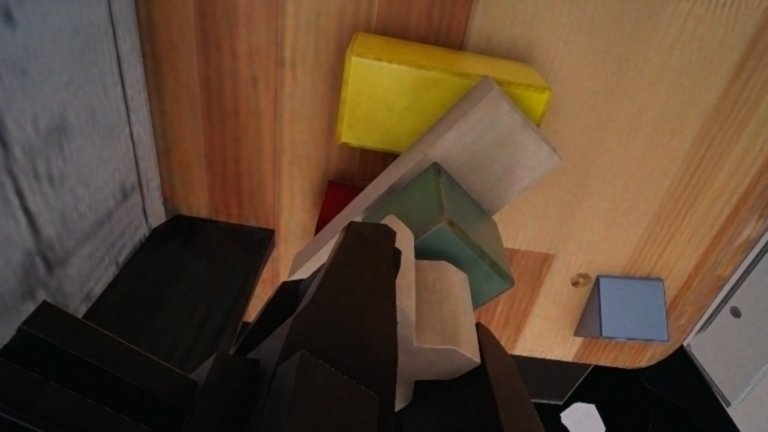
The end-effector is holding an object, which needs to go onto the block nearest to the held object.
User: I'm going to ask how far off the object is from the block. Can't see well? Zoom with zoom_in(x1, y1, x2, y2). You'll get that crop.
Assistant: zoom_in(170, 22, 580, 432)
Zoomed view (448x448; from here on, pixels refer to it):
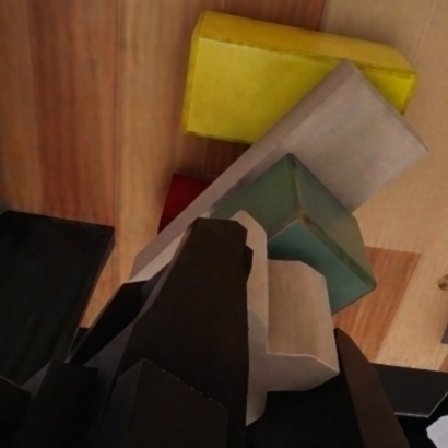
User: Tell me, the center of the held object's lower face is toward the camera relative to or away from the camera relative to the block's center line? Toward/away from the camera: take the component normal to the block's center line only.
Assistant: toward
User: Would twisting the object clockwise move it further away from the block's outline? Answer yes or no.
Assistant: No
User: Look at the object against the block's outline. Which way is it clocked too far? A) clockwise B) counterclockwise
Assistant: B
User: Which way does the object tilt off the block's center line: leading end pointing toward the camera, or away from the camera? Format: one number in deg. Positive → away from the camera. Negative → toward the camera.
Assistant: -1.0
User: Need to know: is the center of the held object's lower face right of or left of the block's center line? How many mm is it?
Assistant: left, 10.1 mm
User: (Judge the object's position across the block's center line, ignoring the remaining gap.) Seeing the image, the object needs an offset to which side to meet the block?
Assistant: The right
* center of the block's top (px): (289, 287)
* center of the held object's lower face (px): (242, 276)
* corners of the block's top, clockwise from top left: (198, 285), (299, 210), (381, 289), (280, 350)
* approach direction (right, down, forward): [0.03, -0.54, 0.84]
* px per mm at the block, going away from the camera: 3.3
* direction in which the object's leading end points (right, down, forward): [0.05, -0.56, 0.83]
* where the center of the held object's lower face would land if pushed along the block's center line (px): (243, 256)
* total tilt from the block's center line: 1.5°
